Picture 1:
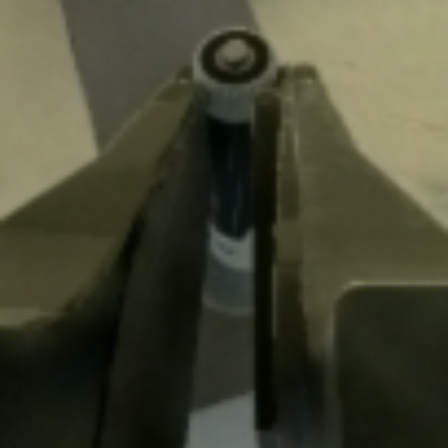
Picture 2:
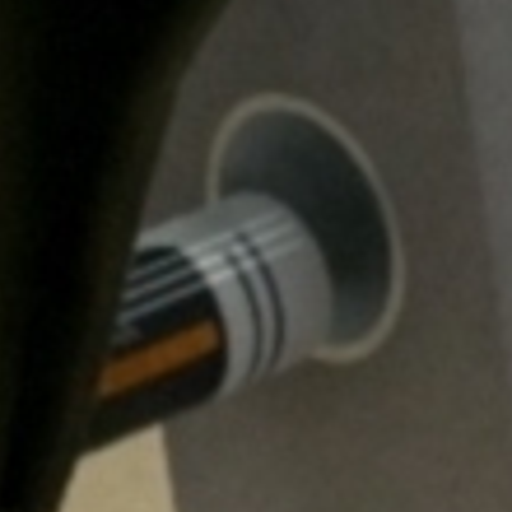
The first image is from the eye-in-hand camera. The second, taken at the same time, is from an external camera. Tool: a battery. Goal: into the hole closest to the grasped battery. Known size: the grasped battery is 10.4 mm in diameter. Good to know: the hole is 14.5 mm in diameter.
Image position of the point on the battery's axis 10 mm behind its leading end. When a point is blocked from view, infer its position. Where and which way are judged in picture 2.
(149, 328)
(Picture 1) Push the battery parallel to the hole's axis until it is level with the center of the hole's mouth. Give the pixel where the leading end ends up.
(246, 245)
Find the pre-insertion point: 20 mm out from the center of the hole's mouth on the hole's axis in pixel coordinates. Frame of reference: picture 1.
(236, 186)
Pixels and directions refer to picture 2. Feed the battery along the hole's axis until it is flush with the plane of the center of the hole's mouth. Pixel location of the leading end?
(293, 266)
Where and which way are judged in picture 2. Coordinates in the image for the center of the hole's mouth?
(304, 228)
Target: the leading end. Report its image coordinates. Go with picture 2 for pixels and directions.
(276, 273)
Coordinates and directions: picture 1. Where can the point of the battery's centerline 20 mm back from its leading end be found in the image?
(241, 162)
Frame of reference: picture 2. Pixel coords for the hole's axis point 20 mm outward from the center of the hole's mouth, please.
(48, 339)
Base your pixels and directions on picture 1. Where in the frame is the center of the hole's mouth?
(242, 263)
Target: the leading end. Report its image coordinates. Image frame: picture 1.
(246, 240)
